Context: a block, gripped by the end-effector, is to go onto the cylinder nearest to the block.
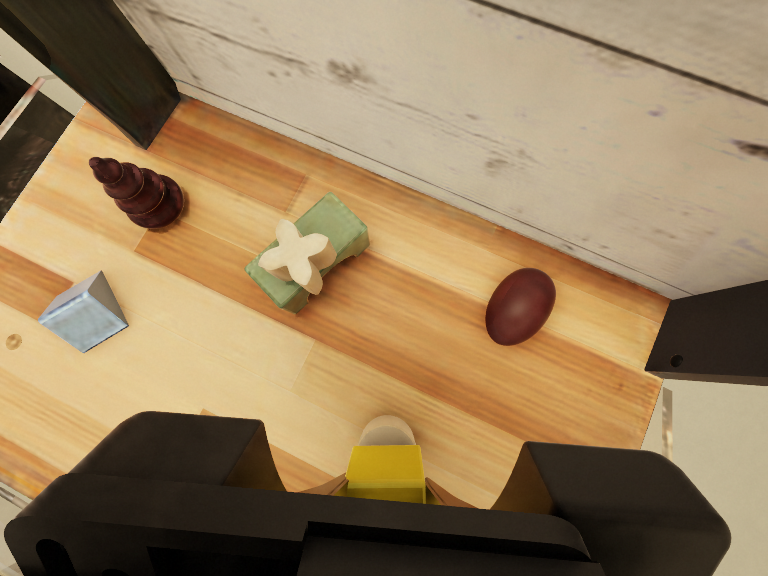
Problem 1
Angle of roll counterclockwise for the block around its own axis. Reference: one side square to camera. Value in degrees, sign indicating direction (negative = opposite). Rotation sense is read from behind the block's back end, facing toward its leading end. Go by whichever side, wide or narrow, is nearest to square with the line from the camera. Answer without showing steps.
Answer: +4.7
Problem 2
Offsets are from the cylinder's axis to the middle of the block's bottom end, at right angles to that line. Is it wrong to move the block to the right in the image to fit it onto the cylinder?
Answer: Yes
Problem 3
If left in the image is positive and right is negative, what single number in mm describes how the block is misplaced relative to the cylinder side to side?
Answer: -0.9 mm
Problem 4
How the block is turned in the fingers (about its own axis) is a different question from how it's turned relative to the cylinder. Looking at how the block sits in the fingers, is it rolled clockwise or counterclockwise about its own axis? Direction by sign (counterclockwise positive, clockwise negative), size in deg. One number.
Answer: +5.4
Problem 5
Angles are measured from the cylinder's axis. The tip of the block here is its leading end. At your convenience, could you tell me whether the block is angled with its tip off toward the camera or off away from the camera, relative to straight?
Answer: Toward
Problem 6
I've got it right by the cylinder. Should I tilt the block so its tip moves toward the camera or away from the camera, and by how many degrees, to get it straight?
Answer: Tip away from the camera, 12.5°
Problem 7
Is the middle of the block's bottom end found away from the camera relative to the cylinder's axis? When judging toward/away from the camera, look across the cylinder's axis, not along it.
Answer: Yes
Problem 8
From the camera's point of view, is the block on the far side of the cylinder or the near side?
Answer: The far side
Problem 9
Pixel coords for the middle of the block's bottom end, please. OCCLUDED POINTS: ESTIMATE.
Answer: (387, 477)
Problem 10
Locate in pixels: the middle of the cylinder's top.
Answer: (386, 458)
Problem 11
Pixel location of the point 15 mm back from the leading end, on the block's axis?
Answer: (386, 498)
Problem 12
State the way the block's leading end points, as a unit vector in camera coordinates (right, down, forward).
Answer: [0.04, -0.02, 1.00]
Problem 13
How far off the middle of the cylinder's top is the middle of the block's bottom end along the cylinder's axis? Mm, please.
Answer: Can't tell exactly when looking along the axis: about 0 to 11 mm. A look from the side would settle it.
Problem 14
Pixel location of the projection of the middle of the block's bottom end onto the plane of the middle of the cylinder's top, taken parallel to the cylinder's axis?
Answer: (387, 473)
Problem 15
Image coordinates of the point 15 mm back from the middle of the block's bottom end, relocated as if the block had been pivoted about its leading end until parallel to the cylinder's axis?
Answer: (386, 489)
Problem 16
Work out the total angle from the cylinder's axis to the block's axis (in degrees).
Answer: 12.5°
